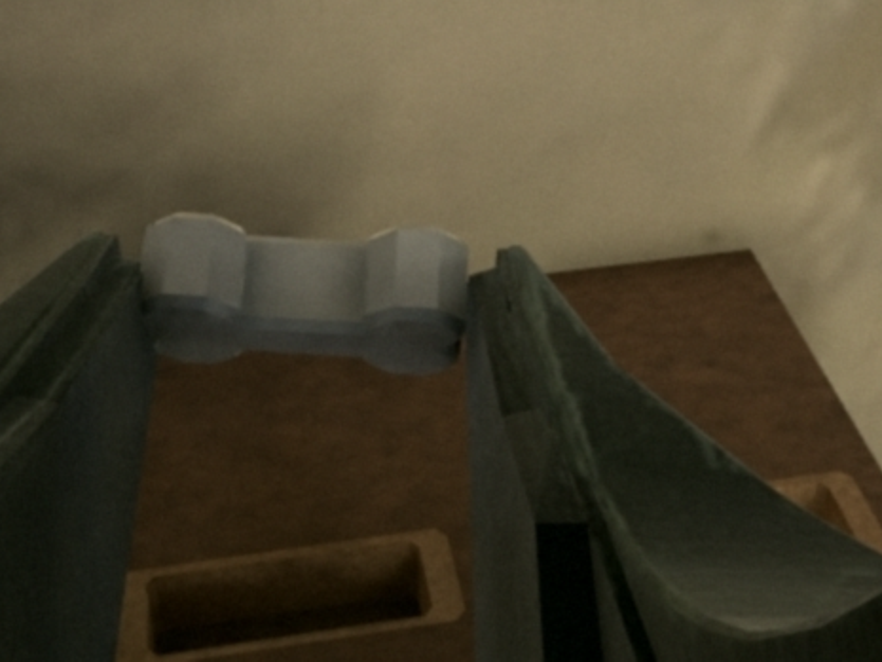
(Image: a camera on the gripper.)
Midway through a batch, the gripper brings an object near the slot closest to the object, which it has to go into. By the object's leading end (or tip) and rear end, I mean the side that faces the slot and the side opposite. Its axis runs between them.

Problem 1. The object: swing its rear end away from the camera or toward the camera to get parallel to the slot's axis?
Away
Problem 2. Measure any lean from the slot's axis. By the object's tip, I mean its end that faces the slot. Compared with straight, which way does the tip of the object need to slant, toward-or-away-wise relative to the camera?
Toward the camera
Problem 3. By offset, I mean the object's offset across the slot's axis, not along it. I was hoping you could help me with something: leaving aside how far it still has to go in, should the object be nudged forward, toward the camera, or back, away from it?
forward
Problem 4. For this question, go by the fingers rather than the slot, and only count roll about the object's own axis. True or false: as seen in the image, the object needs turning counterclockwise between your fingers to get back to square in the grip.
True
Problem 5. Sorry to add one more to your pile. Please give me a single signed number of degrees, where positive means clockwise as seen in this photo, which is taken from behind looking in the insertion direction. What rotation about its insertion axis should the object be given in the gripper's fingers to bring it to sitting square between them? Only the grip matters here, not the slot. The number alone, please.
-2
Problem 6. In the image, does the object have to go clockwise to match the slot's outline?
No.
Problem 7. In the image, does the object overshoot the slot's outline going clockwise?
Yes.
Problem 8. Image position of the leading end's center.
(307, 326)
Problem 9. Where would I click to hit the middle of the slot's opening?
(287, 595)
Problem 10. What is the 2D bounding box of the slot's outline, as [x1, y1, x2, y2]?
[145, 539, 434, 657]
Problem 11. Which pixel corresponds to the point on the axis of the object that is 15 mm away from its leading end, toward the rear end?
(303, 271)
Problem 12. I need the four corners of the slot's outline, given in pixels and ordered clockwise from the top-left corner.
(145, 577), (417, 539), (434, 614), (148, 657)
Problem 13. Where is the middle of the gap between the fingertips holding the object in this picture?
(303, 238)
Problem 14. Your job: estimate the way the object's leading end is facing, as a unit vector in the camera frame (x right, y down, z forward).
[-0.02, 0.49, 0.87]
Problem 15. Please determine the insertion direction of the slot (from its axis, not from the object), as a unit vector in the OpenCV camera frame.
[0.01, 0.82, 0.57]
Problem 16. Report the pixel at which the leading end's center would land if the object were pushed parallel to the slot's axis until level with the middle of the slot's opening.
(318, 550)
